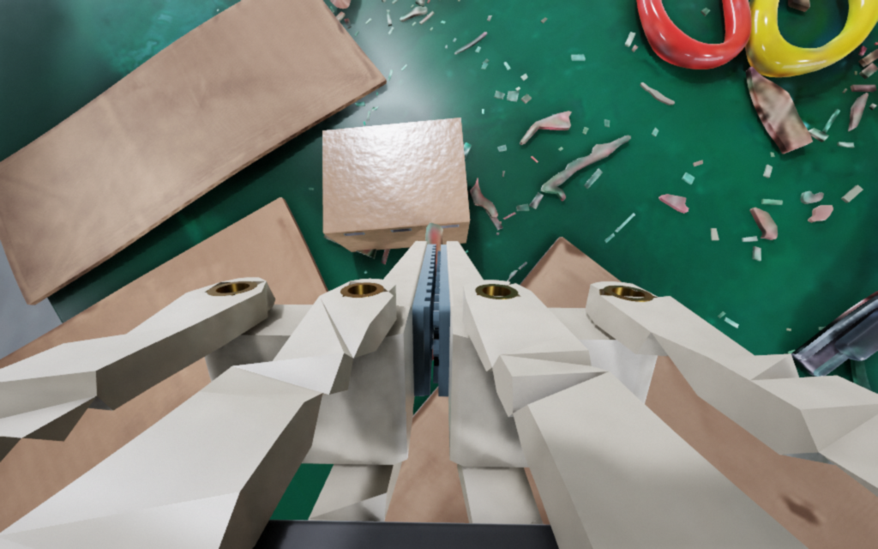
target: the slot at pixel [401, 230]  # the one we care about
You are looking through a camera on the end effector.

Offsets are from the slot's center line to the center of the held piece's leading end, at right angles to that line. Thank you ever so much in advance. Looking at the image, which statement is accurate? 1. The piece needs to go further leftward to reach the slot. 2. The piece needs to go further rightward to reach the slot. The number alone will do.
1
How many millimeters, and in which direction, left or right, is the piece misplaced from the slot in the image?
13.3 mm, right
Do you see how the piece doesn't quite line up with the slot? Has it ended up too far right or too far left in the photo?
It's ended up too far right.
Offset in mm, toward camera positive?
11.4 mm
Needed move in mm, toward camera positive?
-11.4 mm
